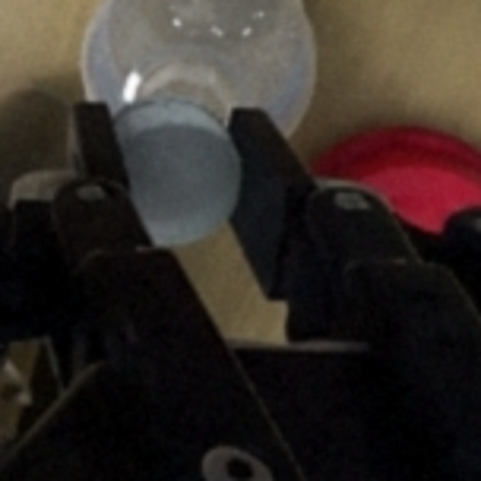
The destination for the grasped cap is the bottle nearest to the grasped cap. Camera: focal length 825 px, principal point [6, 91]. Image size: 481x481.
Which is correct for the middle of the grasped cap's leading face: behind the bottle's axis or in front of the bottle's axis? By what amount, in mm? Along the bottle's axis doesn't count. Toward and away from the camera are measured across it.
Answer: 2.0 mm behind

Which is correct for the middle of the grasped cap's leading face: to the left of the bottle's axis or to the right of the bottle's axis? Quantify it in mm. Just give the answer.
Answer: 2.6 mm left

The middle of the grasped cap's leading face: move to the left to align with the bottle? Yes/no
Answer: no

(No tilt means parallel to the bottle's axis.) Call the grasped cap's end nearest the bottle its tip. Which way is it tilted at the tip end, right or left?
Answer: left

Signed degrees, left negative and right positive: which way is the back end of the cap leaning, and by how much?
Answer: +15°

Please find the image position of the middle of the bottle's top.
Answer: [183, 120]

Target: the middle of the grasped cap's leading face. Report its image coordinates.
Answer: [162, 158]

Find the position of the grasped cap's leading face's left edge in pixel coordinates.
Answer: [93, 149]

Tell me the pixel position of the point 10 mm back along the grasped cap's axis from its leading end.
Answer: [170, 181]

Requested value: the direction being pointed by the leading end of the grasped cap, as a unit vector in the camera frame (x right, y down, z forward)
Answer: [0.01, -0.37, 0.93]

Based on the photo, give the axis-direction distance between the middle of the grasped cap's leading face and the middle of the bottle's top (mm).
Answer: 20.4

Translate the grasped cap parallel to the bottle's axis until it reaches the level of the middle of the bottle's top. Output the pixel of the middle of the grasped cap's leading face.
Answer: [170, 126]

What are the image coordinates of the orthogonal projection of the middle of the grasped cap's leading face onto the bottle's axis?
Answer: [176, 152]
